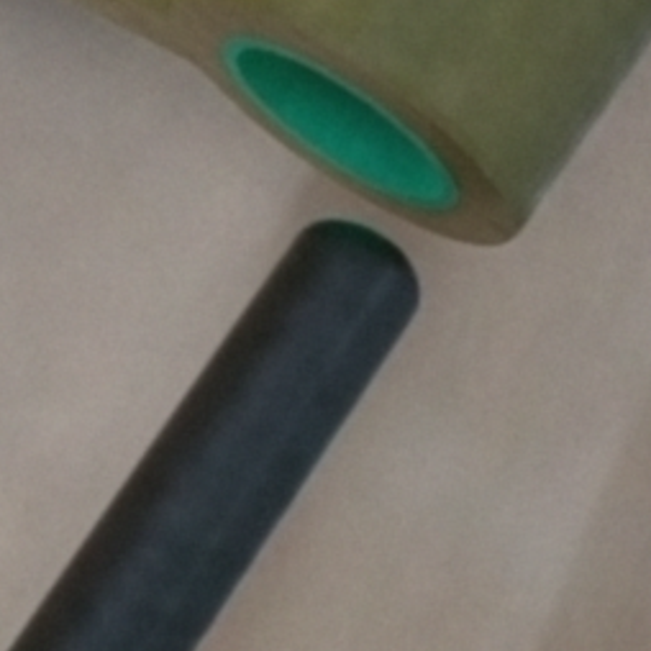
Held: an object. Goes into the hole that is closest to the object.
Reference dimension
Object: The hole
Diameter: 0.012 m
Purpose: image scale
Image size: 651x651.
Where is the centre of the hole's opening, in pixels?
[338, 126]

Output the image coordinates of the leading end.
[378, 240]

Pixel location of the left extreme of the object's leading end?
[321, 201]

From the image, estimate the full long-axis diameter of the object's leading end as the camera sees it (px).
138 px

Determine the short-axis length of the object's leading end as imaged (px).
50 px

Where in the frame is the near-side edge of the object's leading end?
[395, 219]

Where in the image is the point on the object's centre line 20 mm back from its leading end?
[154, 573]

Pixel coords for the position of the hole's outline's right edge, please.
[441, 196]

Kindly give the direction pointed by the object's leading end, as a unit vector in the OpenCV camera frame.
[0.56, -0.82, 0.14]

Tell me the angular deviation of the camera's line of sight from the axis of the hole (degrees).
75 degrees

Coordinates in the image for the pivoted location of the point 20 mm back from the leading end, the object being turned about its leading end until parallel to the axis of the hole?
[147, 573]

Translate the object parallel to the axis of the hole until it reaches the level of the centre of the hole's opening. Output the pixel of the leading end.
[415, 187]

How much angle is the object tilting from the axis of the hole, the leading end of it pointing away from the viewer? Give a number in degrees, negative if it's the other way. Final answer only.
+8

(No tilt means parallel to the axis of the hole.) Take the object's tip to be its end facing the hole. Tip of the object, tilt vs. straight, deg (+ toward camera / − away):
-8°

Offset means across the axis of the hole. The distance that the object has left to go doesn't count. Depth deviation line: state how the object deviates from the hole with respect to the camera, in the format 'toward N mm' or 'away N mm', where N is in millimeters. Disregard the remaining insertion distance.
away 1.3 mm

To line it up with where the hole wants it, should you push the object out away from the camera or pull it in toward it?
Pull in
